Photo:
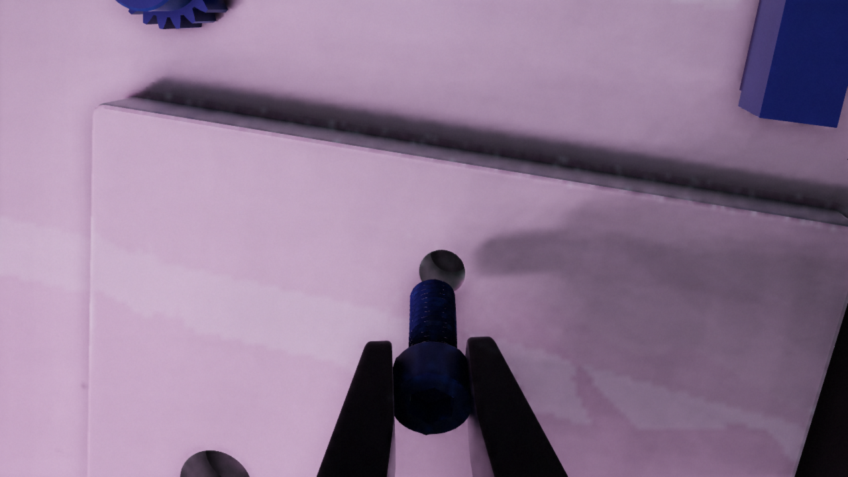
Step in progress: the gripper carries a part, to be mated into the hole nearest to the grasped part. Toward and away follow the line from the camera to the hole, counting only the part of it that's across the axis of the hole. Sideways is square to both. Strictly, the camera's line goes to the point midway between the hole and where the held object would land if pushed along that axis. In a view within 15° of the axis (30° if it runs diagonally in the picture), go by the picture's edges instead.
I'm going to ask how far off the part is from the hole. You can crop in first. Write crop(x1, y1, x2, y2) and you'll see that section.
crop(300, 160, 550, 410)
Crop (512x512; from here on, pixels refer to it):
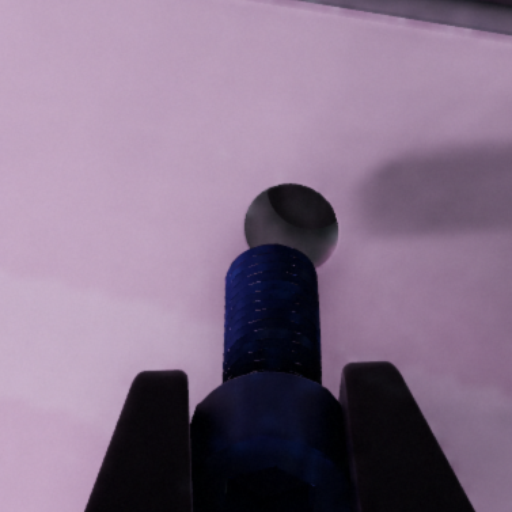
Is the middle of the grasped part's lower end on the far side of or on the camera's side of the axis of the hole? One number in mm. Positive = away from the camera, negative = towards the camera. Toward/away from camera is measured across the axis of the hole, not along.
1
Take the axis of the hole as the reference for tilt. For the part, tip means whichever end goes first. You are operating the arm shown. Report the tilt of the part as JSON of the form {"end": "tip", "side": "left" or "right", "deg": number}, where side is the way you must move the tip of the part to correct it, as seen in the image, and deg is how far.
{"end": "tip", "side": "right", "deg": 14}
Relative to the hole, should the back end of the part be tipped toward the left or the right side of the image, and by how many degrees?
Toward the left side, 14 degrees
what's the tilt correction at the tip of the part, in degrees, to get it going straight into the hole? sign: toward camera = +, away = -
-12°
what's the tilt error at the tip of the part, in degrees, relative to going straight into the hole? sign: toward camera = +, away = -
+12°
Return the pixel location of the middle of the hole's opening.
(291, 229)
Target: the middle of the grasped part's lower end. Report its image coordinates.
(271, 277)
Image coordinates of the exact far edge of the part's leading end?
(253, 311)
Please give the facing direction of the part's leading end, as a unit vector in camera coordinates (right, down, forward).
[0.01, -0.53, 0.85]
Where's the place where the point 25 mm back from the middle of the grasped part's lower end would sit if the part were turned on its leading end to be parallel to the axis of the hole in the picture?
(222, 388)
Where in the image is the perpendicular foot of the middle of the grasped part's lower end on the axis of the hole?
(273, 271)
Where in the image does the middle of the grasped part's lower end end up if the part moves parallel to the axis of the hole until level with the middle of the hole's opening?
(289, 235)
